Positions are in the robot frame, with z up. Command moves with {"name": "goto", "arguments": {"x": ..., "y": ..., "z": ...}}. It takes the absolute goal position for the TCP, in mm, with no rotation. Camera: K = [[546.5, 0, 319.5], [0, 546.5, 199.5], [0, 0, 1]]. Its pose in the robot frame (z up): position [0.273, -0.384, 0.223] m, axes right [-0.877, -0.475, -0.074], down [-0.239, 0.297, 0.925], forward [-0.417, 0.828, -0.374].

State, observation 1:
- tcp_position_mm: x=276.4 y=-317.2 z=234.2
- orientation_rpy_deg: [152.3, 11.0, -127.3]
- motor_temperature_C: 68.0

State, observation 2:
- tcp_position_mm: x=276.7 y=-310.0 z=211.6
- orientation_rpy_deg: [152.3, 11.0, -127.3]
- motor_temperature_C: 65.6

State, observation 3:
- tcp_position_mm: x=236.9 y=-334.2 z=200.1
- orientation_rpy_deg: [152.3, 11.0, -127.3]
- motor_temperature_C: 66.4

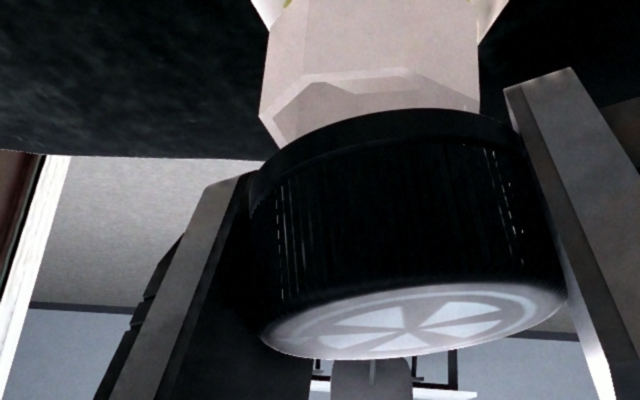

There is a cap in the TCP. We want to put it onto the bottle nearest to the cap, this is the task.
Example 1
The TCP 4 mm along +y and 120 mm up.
{"name": "goto", "arguments": {"x": 236.9, "y": -330.2, "z": 320.1}}

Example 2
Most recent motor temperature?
66.4 C
